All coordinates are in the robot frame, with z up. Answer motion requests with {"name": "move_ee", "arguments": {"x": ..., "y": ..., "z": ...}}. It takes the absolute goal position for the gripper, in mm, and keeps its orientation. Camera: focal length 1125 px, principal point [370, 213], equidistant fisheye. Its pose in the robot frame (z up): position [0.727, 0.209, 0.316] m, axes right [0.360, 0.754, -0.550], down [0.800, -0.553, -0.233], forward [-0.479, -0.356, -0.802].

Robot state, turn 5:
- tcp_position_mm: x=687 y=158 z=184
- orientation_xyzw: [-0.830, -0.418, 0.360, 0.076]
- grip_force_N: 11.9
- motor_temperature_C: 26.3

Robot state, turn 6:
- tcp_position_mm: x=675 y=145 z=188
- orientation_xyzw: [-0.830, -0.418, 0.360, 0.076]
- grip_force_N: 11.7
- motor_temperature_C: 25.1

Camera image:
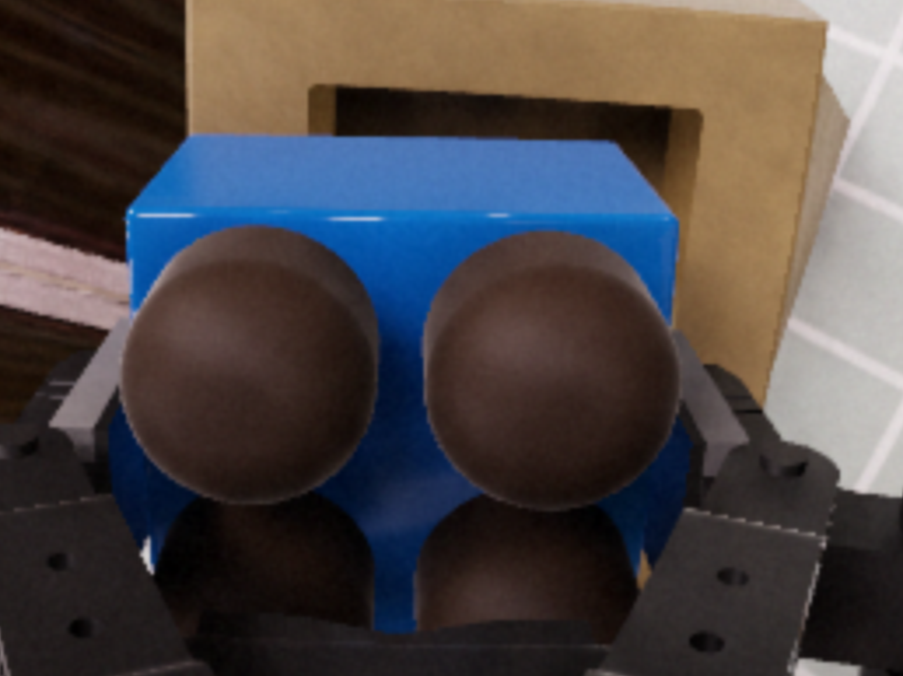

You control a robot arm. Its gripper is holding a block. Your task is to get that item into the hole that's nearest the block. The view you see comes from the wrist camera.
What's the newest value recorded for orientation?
[-0.830, -0.418, 0.360, 0.076]
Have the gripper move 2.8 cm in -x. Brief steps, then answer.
Now at x=675 y=145 z=188
Move by x=-28 y=0 z=0
x: 675 - 28 = 647
y: 145 + 0 = 145
z: 188 + 0 = 188
Answer: {"name": "move_ee", "arguments": {"x": 647, "y": 145, "z": 188}}
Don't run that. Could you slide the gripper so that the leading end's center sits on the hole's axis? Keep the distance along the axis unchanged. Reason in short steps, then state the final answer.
Now at x=675 y=145 z=188
Move by x=6 y=11 z=-6
x: 675 + 6 = 681
y: 145 + 11 = 156
z: 188 - 6 = 182
Answer: {"name": "move_ee", "arguments": {"x": 681, "y": 156, "z": 182}}
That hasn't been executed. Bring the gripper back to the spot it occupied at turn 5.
{"name": "move_ee", "arguments": {"x": 687, "y": 158, "z": 184}}
